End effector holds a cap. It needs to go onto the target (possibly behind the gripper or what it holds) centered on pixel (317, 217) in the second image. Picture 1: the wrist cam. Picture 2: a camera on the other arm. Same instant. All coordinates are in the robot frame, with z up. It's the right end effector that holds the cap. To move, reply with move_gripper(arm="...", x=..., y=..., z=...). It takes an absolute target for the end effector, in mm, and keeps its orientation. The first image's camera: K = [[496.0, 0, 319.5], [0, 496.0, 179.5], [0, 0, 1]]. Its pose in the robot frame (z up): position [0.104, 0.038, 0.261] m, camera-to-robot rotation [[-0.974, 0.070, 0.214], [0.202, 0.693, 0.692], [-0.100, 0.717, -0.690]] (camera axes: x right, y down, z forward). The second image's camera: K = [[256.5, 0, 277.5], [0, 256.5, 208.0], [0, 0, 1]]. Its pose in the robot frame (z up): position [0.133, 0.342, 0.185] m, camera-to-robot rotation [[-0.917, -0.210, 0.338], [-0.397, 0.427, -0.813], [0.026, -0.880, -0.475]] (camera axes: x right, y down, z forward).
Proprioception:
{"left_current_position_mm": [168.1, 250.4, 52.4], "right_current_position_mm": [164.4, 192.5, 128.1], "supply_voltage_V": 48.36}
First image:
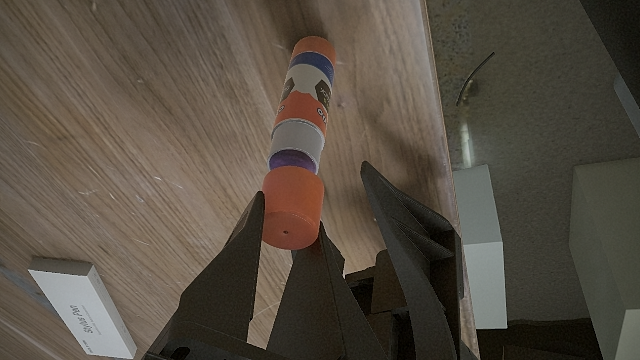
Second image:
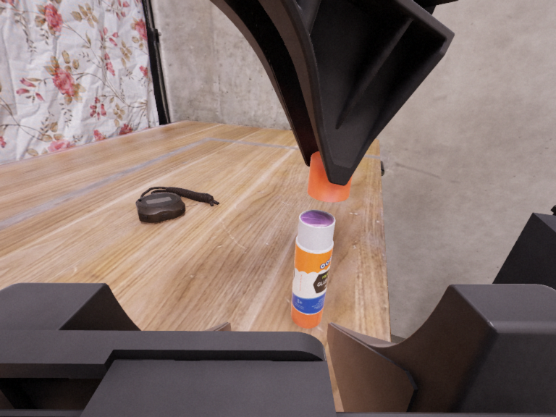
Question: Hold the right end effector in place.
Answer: move_gripper(arm="right", x=164.4, y=192.5, z=128.1)
